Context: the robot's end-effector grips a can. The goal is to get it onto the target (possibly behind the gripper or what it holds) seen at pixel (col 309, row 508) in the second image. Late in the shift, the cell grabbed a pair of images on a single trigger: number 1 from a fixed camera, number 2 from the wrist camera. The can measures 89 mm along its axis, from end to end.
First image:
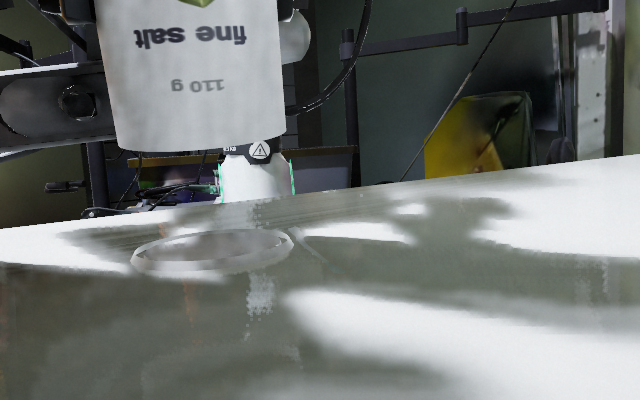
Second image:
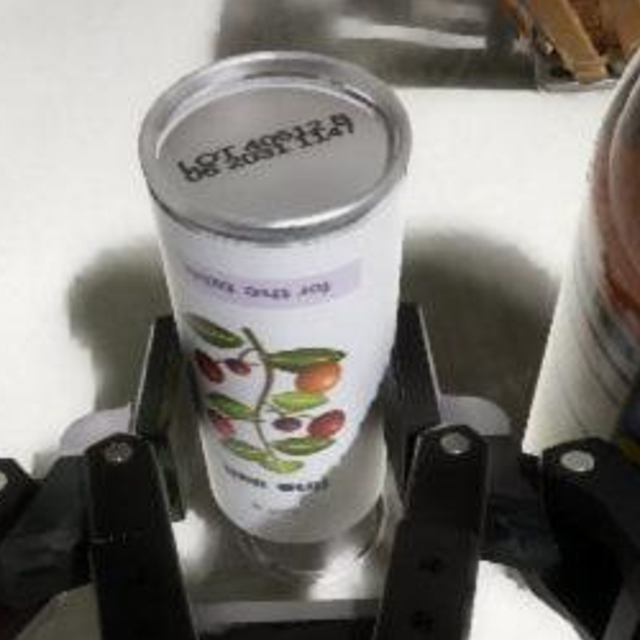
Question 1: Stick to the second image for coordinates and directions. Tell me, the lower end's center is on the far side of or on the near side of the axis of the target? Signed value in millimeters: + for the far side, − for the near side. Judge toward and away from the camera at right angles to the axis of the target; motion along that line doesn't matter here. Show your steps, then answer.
The second image: lower end at (297, 466), target at (309, 508)
The first image: lower end at (205, 135), target at (214, 243)
Let g be the gap along the axis, d the offset away from the second image's camera, and s the offset to the right in the second image
s ≈ -0.3 mm
In the second image it looks 10.0 mm out along the axis: 0.38 g + 0.93 d = 10.0
In the first image it looks 27.1 mm out along the axis: 0.98 g - 0.17 d - 0.08 s = 27.1
Solving: g = 27.5 mm, d = -0.5 mm
So: -0.5
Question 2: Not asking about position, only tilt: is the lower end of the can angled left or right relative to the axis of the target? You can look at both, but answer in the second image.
left
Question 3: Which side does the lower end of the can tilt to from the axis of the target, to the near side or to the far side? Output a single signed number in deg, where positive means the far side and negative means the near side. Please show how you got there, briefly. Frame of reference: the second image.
Lower end at (297, 466)
50 mm back along its center line: (287, 316)
If it were straight, that would be at (267, 354)
The difference has a component of 34.0 px to the far side
At about 4.64 px/mm, that's 34.0 / 4.64 = 7.3 mm
Its rear end leans asin(7.3 / 50) = 8° that way, so its lower end points to the near side
So: -8
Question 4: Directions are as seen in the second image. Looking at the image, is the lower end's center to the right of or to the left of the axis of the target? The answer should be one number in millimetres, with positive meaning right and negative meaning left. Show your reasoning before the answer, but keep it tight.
Lower end at (297, 466), target at (309, 508)
Gap along the axis ≈ 27.5 mm
Pushed straight on, it lands at (309, 510)
Its miss has a component of 1.1 px left
Scale that way ≈ 3.88 px/mm
Offset = 1.1 / 3.88 = 0.3 mm
So: -0.3
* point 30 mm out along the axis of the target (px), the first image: (204, 125)
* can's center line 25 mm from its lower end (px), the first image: (191, 28)
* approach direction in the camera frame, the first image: [0.06, 0.99, 0.12]
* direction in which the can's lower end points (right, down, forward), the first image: [0.05, 0.95, 0.29]
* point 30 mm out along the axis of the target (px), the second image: (297, 460)
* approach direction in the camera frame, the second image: [0.08, 0.39, 0.92]
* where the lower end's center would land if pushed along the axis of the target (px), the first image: (214, 243)
